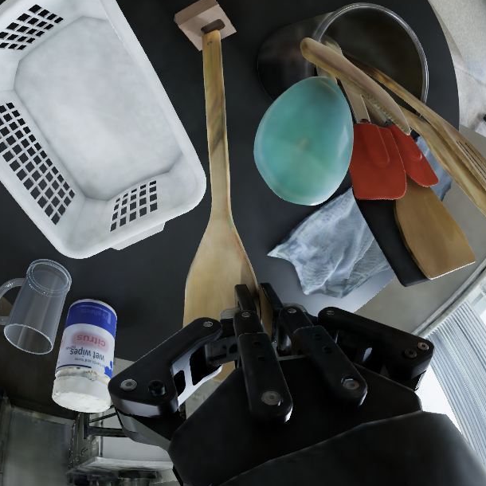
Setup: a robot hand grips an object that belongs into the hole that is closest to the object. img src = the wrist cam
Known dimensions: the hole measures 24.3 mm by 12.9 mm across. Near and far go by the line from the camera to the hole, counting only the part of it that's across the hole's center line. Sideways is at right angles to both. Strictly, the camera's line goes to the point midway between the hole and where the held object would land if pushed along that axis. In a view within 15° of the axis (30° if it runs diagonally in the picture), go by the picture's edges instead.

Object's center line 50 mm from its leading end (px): [212, 64]
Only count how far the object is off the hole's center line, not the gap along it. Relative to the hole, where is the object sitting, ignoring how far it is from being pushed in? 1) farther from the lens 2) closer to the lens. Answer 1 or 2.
1
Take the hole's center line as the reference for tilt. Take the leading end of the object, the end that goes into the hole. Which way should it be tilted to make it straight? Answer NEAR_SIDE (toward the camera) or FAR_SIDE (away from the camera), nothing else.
FAR_SIDE
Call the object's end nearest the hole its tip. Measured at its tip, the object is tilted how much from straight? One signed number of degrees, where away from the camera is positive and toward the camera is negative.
-7°
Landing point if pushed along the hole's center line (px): [210, 33]
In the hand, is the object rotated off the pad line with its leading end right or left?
Right
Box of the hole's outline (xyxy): [201, 19, 224, 36]
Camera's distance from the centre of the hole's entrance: 30.2 cm
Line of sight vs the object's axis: 37°
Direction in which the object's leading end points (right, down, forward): [-0.01, -1.00, 0.09]
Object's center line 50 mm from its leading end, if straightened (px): [220, 56]
